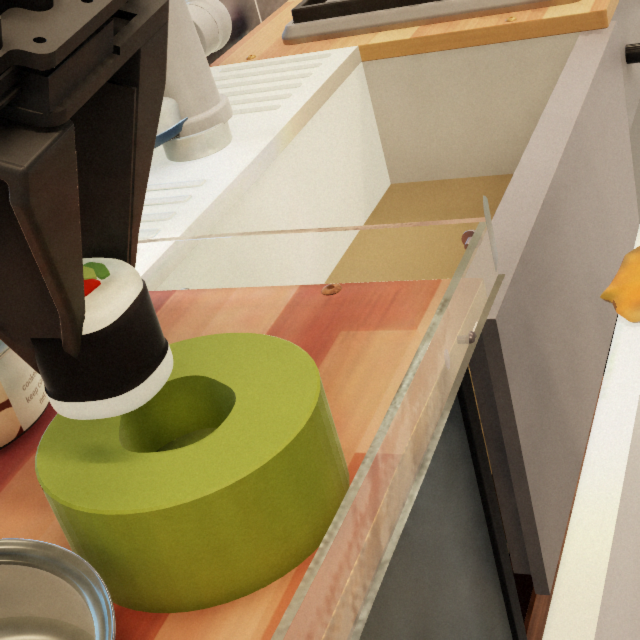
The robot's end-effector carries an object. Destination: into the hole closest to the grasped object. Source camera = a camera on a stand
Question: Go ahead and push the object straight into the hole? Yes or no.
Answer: No. Swing the object's back end 5° further from the camera, pivoting on its leading end. Shift the object 12.3 mm to the right and 6.6 mm further from the camera. Then push it straight in.
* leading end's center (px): (114, 380)
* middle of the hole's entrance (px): (176, 412)
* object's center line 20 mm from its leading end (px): (90, 319)
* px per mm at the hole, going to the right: 3.6
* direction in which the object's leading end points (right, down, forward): [0.20, 0.81, 0.55]
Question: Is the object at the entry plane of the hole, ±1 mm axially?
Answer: no
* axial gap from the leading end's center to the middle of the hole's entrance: 20.0 mm
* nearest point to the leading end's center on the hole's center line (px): (153, 352)
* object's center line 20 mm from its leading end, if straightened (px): (87, 316)
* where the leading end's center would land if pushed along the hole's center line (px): (139, 440)
